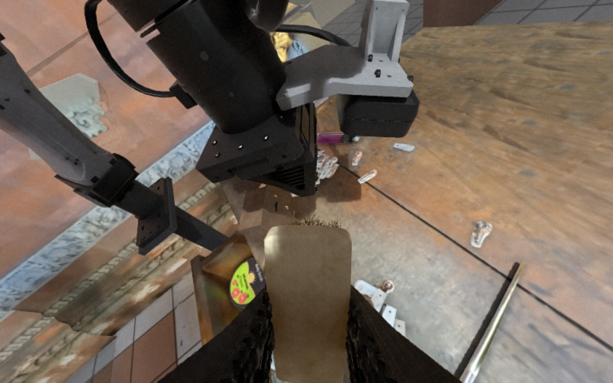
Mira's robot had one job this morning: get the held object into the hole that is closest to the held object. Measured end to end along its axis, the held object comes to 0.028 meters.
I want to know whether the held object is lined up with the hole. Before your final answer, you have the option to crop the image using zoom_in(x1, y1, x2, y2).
zoom_in(230, 150, 330, 250)
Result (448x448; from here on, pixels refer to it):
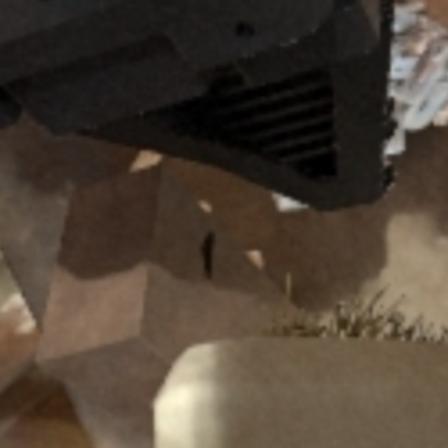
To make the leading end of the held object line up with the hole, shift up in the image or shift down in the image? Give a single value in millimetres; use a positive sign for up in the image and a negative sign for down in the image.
-8.3
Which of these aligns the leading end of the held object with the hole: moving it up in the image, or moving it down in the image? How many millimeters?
down, 8.3 mm
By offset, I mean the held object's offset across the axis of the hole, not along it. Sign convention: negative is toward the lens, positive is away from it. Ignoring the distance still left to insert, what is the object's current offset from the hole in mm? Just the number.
-4.9
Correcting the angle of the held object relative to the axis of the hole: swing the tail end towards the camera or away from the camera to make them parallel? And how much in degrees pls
towards, 5°
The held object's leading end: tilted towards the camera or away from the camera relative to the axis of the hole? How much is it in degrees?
towards, 5°
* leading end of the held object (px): [279, 196]
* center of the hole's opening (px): [207, 251]
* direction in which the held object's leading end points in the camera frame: [-0.96, 0.20, 0.21]
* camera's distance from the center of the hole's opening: 23.1 cm
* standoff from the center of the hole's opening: 24.4 mm
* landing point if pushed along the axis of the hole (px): [189, 221]
